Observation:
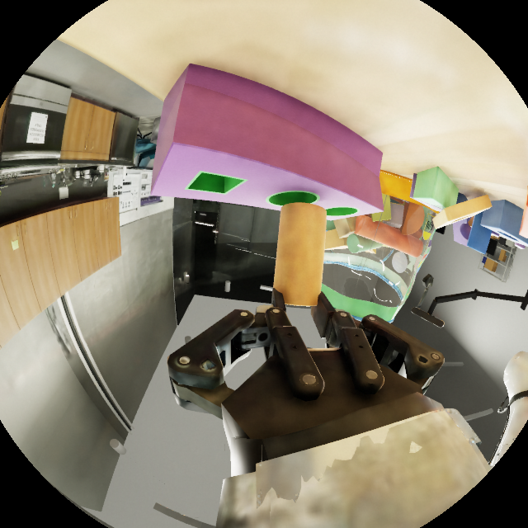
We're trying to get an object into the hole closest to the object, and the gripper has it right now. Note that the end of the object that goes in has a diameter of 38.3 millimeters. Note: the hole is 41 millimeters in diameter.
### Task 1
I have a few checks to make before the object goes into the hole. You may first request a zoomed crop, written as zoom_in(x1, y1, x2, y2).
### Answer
zoom_in(190, 150, 390, 350)
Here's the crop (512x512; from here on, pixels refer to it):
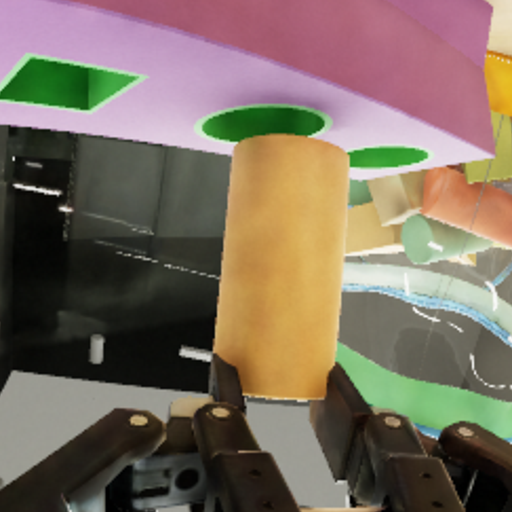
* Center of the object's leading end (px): (291, 153)
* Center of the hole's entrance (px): (263, 126)
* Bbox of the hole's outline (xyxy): [201, 106, 324, 143]
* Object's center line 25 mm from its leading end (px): (286, 229)
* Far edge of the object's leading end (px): (290, 169)
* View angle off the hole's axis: 73 degrees
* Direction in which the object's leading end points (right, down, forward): [0.09, -1.00, 0.03]
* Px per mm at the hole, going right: 3.0
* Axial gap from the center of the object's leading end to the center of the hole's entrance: 9.8 mm
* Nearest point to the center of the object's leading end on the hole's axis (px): (265, 155)
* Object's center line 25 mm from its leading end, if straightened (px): (295, 230)
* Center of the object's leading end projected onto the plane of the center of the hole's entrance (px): (289, 124)

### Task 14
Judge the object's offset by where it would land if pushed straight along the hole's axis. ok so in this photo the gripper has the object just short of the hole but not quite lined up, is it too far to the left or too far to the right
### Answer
too far to the right

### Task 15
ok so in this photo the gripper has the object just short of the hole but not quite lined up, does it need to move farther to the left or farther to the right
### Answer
farther to the left

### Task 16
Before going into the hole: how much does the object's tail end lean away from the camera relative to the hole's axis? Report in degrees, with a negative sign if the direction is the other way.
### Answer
-3

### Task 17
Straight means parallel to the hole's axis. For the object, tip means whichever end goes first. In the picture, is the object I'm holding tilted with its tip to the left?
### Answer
No

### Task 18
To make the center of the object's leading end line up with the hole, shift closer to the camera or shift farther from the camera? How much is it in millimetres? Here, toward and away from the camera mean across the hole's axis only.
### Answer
Can't tell exactly from this view: probably between 2.0 mm closer and 9.0 mm farther. I'd look again from closer, or from another side.
